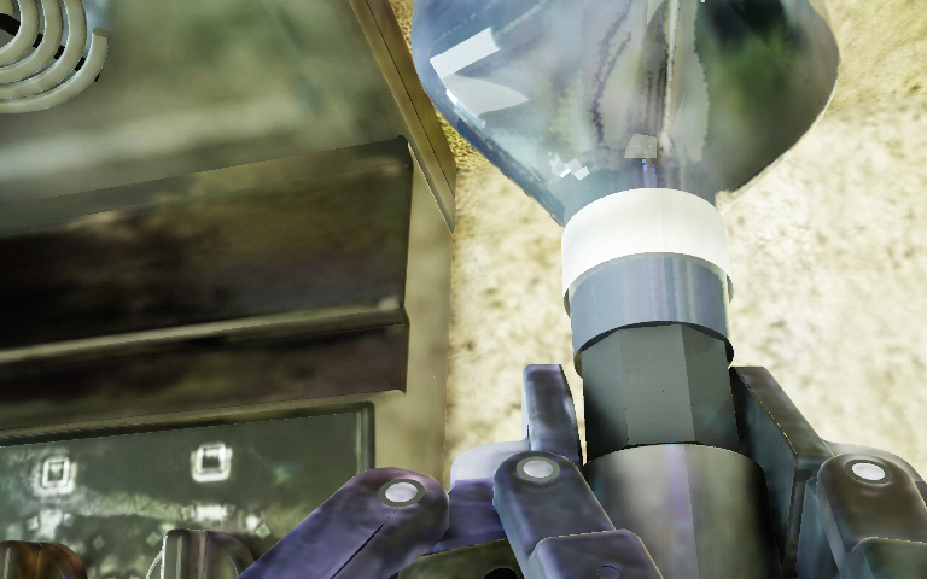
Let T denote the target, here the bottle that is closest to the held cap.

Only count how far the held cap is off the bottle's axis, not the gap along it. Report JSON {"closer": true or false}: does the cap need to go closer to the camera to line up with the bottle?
{"closer": false}

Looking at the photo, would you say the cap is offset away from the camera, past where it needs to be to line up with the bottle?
No

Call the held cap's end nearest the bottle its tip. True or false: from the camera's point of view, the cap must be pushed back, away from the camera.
True

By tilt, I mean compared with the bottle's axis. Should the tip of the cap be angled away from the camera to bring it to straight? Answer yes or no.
no
